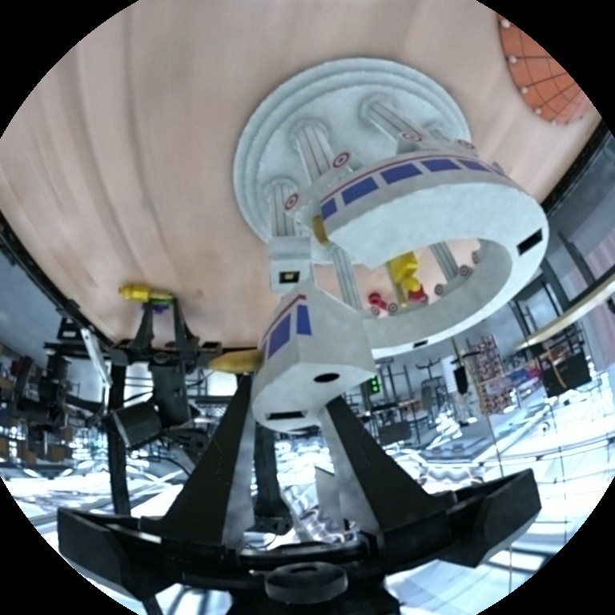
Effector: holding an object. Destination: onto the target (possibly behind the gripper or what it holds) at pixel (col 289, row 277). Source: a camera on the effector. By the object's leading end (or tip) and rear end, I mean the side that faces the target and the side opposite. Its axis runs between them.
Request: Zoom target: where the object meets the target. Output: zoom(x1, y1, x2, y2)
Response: zoom(170, 190, 440, 460)
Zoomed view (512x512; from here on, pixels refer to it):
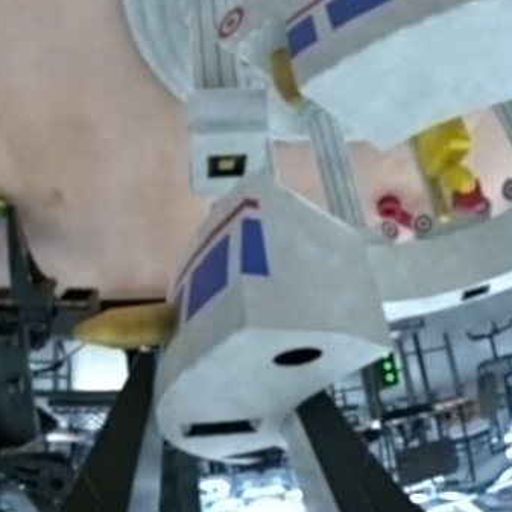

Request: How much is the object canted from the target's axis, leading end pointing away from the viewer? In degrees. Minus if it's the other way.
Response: 9

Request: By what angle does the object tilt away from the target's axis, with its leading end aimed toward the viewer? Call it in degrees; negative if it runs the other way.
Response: -9

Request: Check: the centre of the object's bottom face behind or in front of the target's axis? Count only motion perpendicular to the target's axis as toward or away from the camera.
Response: behind

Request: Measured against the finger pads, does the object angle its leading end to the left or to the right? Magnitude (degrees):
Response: left, 1 degree

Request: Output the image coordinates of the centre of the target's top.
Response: (226, 166)

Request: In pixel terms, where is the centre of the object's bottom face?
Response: (243, 323)

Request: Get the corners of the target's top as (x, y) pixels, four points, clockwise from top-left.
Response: (187, 134), (269, 130), (259, 193), (191, 197)

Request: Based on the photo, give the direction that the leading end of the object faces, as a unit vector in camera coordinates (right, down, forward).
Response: [-0.12, -0.78, 0.62]

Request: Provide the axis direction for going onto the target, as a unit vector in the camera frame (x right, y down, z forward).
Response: [-0.13, -0.87, 0.48]

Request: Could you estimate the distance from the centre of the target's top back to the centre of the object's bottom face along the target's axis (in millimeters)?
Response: 48.6 mm

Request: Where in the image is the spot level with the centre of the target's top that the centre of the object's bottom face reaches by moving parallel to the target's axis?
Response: (226, 170)

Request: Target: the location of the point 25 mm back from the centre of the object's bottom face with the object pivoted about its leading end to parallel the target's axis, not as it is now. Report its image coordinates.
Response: (255, 418)
